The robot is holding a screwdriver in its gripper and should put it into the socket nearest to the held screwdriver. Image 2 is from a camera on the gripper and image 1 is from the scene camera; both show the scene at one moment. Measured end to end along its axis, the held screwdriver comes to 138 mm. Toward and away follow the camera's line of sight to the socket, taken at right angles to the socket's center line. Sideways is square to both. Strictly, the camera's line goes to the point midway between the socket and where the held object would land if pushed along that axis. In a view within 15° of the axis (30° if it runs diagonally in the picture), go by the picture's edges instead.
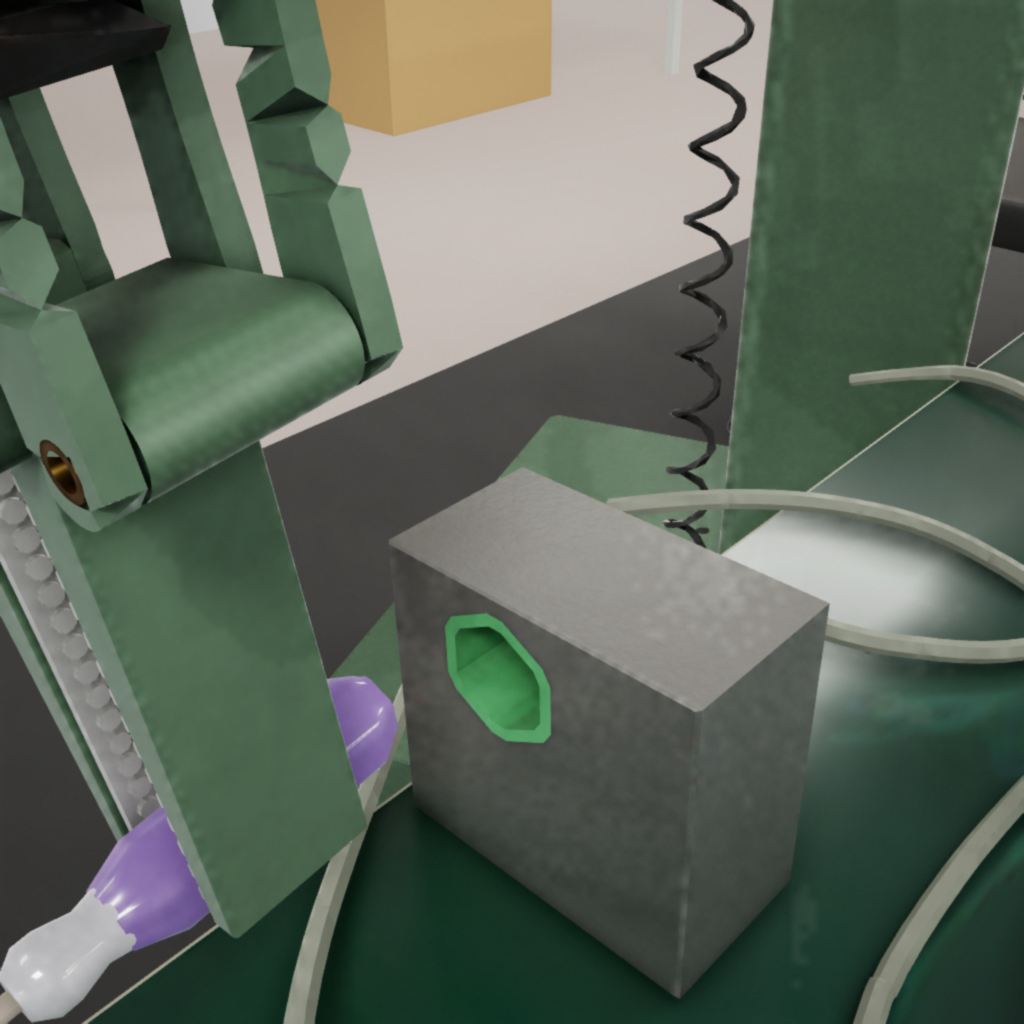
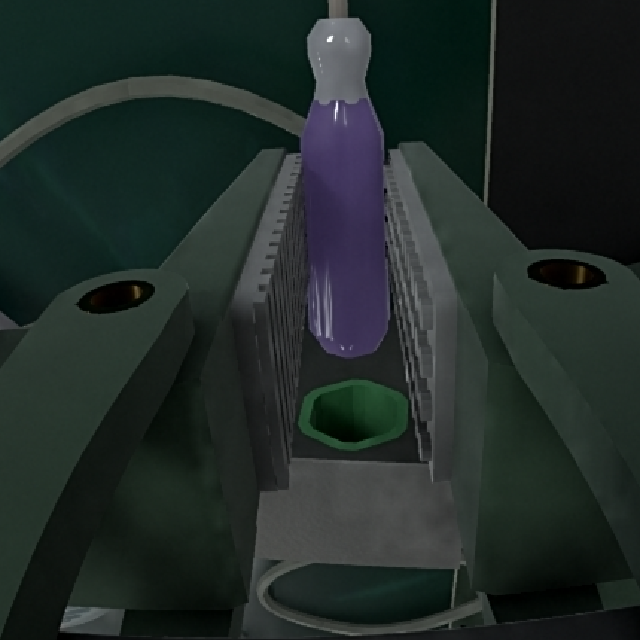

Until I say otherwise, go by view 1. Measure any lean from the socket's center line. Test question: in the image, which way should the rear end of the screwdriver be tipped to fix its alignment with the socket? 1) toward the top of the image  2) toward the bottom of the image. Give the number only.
1
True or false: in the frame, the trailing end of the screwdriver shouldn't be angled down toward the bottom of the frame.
True
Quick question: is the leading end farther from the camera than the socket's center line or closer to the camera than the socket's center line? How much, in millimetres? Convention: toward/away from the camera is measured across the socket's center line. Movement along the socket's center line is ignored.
6.9 mm closer
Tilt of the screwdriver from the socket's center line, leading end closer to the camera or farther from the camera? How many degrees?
4 degrees closer
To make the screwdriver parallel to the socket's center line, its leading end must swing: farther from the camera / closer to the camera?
farther
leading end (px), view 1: (374, 701)
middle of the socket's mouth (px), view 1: (496, 679)
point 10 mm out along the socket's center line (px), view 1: (454, 708)
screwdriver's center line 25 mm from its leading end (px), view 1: (247, 807)
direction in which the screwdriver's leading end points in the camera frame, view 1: [0.66, -0.51, 0.55]
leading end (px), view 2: (351, 346)
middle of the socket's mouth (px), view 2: (353, 412)
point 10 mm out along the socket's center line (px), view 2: (352, 377)
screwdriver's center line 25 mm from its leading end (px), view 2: (345, 222)
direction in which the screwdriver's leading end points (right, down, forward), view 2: [0.02, 0.90, 0.43]
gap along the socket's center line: 25.2 mm
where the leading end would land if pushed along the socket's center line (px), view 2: (355, 442)
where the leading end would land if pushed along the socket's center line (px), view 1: (489, 627)
